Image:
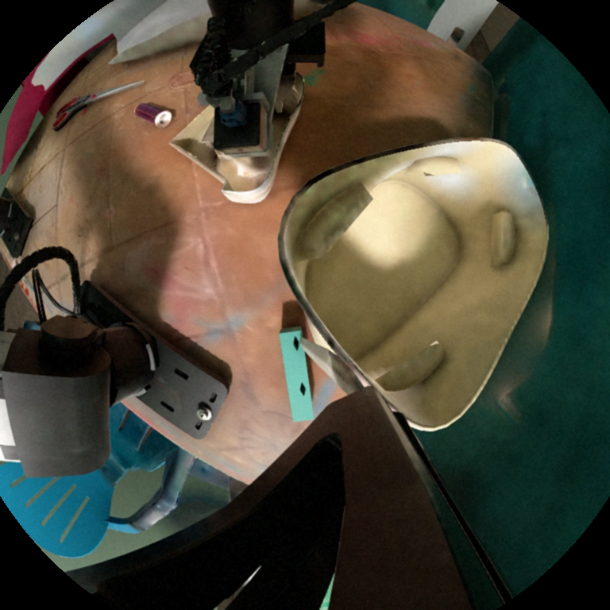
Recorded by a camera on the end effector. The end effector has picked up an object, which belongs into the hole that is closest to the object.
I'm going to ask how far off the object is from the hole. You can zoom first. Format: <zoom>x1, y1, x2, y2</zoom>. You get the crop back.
<zoom>250, 290, 350, 390</zoom>
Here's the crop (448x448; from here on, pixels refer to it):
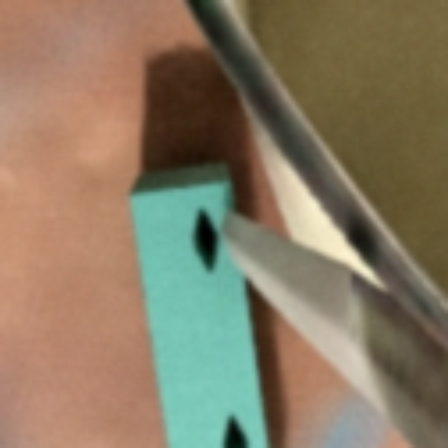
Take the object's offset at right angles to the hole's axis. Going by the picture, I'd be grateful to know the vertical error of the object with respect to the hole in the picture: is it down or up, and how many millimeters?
Up, 1.9 mm
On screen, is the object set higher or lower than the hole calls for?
higher
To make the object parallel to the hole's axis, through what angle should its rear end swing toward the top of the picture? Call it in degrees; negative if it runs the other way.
-4
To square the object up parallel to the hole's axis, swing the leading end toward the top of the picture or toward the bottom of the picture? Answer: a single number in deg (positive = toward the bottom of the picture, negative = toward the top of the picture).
-4
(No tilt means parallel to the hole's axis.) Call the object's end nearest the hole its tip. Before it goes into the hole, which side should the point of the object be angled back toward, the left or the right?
It should be angled back toward the right.
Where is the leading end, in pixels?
[226, 231]
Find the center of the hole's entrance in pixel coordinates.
[205, 240]
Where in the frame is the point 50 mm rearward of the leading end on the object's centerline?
[269, 271]
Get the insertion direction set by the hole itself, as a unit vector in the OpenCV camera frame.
[-0.04, -0.01, 1.00]
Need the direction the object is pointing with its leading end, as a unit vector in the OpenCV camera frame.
[-0.12, 0.05, 0.99]
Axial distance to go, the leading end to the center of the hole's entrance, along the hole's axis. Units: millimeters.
Unclear from nearly end-on: probably 0 to 19 mm. A look from the side would help.
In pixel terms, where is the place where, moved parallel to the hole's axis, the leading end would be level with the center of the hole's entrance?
[226, 229]
